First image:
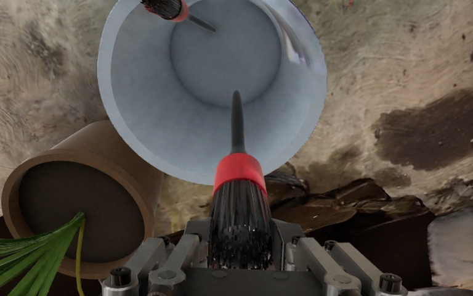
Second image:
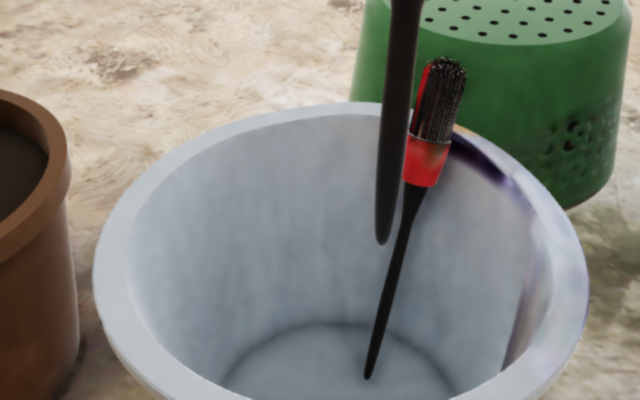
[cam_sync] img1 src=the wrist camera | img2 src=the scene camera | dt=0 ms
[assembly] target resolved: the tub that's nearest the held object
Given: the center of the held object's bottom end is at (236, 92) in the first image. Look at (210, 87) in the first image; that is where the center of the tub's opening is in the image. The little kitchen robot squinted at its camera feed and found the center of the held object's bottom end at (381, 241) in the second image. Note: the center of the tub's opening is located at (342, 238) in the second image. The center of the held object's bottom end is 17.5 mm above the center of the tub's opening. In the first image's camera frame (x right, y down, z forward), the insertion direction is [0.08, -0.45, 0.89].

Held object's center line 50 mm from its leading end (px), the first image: (237, 113)
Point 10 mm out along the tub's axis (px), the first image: (209, 90)
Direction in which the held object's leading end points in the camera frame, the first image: [-0.01, -0.49, 0.87]
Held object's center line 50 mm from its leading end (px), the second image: (391, 155)
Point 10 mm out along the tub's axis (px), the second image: (343, 222)
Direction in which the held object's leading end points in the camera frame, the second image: [-0.02, 0.72, 0.70]
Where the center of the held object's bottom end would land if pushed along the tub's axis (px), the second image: (379, 271)
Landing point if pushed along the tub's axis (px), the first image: (237, 86)
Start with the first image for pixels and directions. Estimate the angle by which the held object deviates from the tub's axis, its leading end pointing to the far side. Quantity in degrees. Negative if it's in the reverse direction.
0
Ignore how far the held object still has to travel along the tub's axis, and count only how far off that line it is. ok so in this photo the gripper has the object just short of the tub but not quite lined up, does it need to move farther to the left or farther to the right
farther to the left
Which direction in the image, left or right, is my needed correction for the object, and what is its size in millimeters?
Left, 25.5 mm
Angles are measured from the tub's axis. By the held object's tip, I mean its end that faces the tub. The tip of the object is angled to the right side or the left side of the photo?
It is angled to the left side.
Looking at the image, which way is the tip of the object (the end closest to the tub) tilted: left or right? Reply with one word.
left
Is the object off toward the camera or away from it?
toward
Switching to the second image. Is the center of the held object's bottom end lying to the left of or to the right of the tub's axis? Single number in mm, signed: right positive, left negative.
17.7
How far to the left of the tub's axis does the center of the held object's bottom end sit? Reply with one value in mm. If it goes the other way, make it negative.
-17.7
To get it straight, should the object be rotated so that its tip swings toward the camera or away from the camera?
Toward the camera
